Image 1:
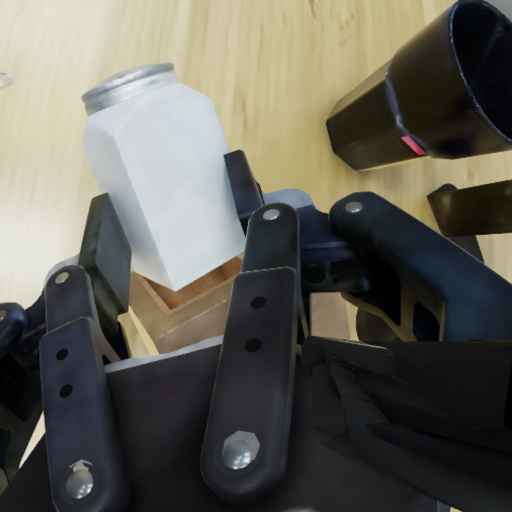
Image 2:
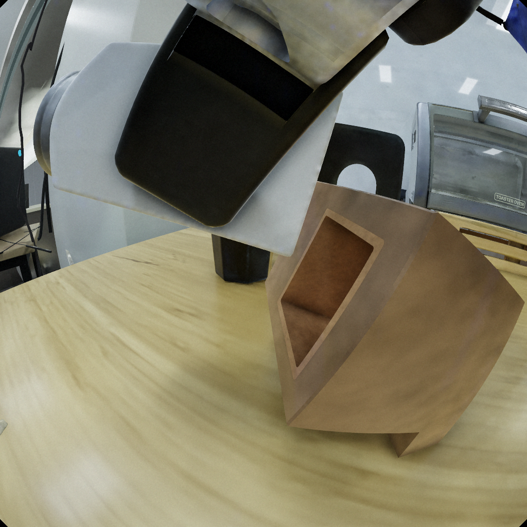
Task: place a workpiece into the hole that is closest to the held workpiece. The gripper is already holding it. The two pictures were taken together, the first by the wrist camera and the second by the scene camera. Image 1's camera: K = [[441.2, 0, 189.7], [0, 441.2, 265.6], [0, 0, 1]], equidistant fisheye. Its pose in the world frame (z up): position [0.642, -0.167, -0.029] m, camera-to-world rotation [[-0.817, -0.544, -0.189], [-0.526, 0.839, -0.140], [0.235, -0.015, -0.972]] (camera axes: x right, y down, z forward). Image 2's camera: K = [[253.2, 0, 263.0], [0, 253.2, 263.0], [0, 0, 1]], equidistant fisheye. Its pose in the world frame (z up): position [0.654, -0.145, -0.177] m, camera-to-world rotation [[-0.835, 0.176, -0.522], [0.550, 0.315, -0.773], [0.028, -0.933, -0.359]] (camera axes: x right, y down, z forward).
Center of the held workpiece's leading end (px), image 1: (193, 258)
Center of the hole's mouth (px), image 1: (193, 271)
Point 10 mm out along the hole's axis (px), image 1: (185, 251)
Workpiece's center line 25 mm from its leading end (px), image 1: (169, 192)
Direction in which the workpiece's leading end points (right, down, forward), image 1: [0.33, 0.87, 0.36]
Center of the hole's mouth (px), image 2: (315, 281)
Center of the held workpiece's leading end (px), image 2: (300, 179)
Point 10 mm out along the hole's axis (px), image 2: (284, 268)
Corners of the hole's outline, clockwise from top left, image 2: (325, 215), (374, 247), (296, 368), (280, 300)
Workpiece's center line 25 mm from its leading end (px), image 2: (200, 147)
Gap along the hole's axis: 18 mm
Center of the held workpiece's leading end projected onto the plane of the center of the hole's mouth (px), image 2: (360, 212)
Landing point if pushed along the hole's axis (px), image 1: (208, 299)

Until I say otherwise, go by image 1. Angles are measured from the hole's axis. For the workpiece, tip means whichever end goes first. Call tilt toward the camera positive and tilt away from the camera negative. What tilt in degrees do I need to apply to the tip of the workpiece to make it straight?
-7°

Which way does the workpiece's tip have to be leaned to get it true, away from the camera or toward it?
Away

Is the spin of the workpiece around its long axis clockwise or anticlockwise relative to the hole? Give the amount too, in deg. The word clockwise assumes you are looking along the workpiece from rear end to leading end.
9° anticlockwise

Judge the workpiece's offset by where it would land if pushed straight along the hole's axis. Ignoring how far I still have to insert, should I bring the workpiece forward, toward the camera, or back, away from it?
I should bring it back.

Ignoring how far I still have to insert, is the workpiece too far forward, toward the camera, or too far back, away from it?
It's too far forward.

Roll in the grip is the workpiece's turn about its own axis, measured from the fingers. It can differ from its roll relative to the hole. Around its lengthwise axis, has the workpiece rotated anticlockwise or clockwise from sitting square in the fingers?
Anticlockwise

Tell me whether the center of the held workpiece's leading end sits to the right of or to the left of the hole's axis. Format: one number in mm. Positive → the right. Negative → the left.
2

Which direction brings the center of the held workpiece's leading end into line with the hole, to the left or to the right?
Left

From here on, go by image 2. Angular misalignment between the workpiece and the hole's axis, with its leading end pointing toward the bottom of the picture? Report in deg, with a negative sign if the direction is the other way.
-6

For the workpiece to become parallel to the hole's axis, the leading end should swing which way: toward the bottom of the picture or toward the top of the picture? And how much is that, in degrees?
6° down
